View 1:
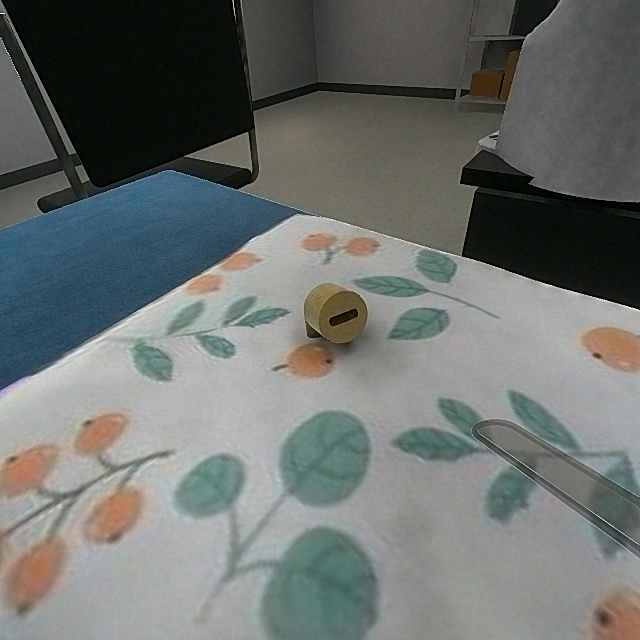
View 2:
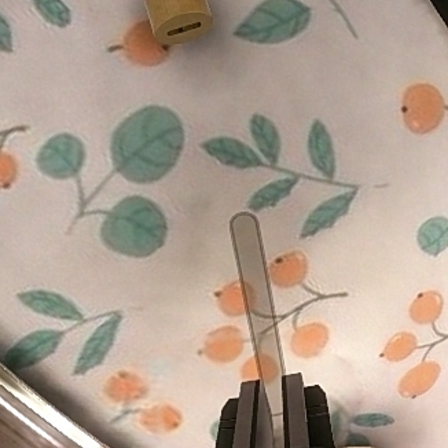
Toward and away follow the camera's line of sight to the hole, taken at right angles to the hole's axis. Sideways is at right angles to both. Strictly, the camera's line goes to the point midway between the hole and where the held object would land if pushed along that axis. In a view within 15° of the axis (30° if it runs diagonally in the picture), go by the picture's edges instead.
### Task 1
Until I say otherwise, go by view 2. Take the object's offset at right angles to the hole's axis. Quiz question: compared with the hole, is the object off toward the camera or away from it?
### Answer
Away from it
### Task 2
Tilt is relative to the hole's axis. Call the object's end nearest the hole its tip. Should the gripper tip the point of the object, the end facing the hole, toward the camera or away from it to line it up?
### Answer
Toward the camera
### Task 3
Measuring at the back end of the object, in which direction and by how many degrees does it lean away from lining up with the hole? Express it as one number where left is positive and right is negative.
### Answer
+6°
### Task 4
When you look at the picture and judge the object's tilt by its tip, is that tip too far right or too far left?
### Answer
The tip is too far right.
